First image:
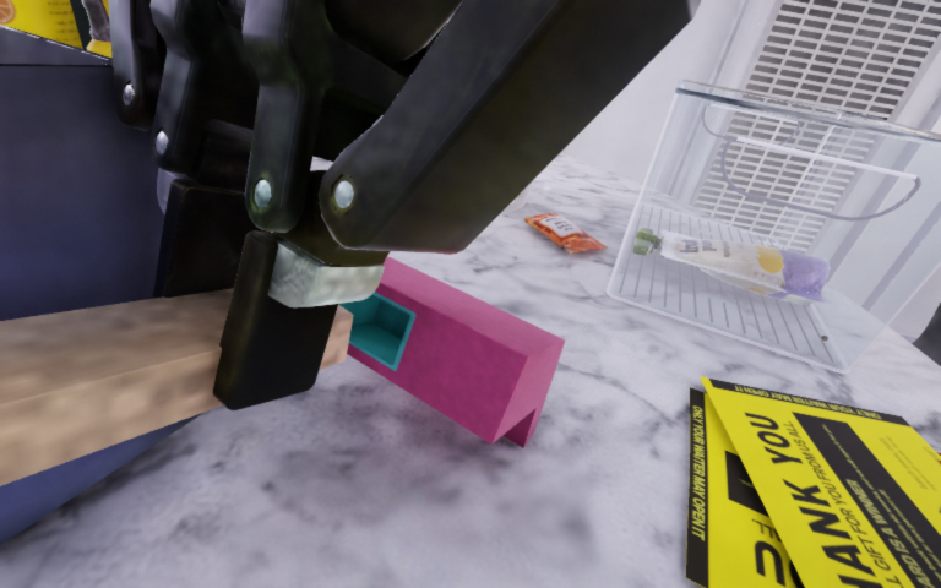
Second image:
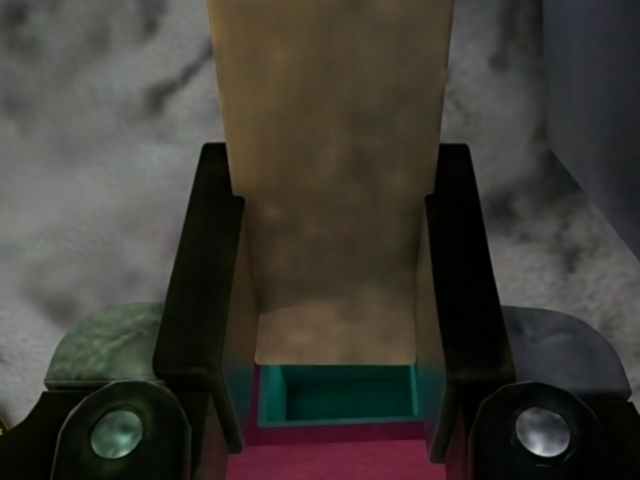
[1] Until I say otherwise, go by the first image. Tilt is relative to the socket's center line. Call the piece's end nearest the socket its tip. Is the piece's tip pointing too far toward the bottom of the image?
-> No

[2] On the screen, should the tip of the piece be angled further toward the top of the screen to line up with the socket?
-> No

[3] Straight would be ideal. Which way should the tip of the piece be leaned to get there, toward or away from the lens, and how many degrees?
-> Away from the lens, 10°

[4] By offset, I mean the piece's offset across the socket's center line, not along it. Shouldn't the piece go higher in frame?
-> No
